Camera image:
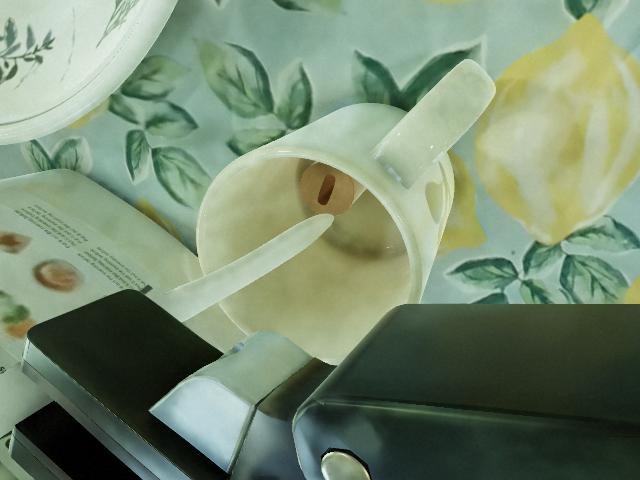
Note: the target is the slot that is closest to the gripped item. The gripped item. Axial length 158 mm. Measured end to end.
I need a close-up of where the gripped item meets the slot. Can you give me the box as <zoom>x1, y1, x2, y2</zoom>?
<zoom>250, 140, 400, 290</zoom>
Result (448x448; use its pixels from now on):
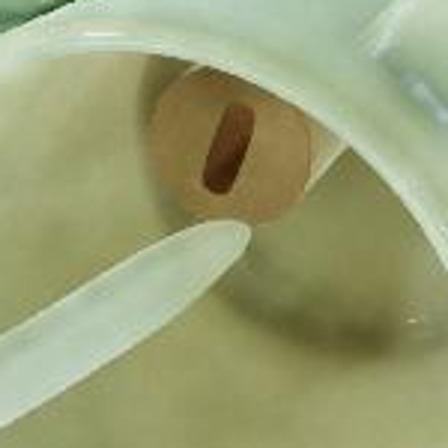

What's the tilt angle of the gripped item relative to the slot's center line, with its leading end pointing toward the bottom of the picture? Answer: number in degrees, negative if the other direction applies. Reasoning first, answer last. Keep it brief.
Leading end at (244, 235)
50 mm back along its center line: (60, 341)
If it were straight, that would be at (84, 408)
The difference has a component of 60.4 px toward the top of the picture
At about 8.69 px/mm, that's 60.4 / 8.69 = 7.0 mm
Its back end leans asin(7.0 / 50) = 8° that way, so its leading end points toward the bottom of the picture
=> 8

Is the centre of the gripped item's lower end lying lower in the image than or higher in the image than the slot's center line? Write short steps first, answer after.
Leading end at (244, 235), slot at (228, 149)
Gap along the axis ≈ 8.7 mm
Pushed straight in, it lands at (265, 212)
Its miss has a component of 57.9 px toward the bottom of the picture
Scale that way ≈ 6.92 px/mm
Offset = 57.9 / 6.92 = 8.4 mm
=> lower

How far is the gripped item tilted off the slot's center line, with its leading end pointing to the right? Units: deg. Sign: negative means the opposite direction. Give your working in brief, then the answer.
Leading end at (244, 235)
50 mm back along its center line: (60, 341)
If it were straight, that would be at (84, 408)
The difference has a component of 24.0 px to the left
At about 9.04 px/mm, that's 24.0 / 9.04 = 2.7 mm
Its back end leans asin(2.7 / 50) = 3° that way, so its leading end points to the right
=> 3
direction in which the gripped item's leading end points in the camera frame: [0.39, -0.26, 0.88]
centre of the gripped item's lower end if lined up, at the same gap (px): (205, 170)
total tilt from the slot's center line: 9°
